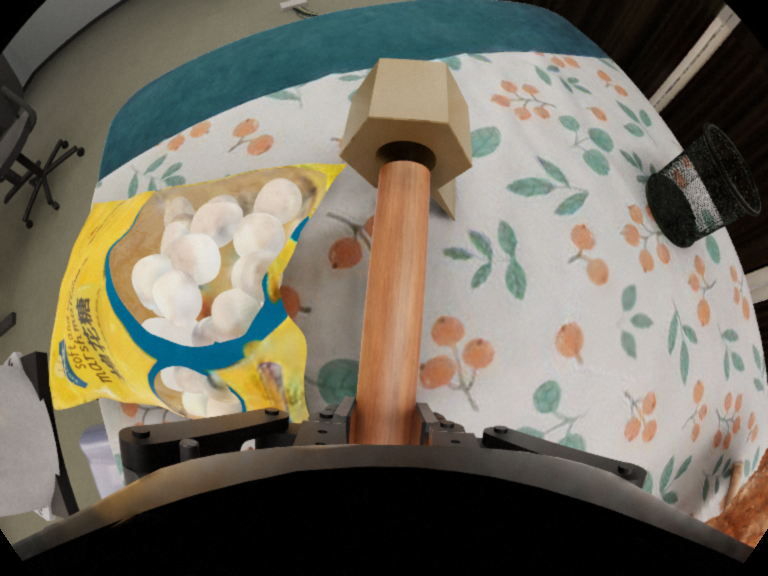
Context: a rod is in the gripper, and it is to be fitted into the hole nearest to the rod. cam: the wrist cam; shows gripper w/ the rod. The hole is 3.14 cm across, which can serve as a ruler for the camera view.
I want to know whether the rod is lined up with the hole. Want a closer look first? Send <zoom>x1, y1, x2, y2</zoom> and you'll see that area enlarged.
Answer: <zoom>300, 70, 590, 360</zoom>
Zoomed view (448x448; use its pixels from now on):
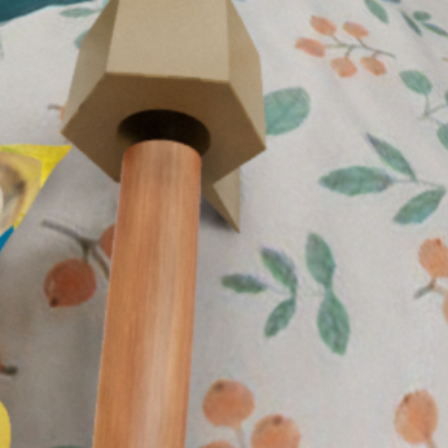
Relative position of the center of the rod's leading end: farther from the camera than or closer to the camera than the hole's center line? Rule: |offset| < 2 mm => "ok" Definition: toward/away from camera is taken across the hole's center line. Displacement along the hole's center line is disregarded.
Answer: farther
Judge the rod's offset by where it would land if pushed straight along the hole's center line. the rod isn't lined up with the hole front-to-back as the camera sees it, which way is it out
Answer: back, away from the camera
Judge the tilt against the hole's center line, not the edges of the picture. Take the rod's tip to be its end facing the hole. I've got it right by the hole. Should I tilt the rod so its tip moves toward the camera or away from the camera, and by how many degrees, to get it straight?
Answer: Tip away from the camera, 6°
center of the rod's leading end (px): (162, 159)
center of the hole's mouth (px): (163, 139)
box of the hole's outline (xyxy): [115, 109, 211, 166]
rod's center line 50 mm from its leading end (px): (152, 304)
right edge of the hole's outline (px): (211, 144)
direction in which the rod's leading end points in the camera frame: [0.08, -0.99, 0.13]
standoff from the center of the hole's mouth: 4 mm
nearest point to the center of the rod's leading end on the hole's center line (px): (162, 149)
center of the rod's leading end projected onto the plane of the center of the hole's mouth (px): (163, 149)
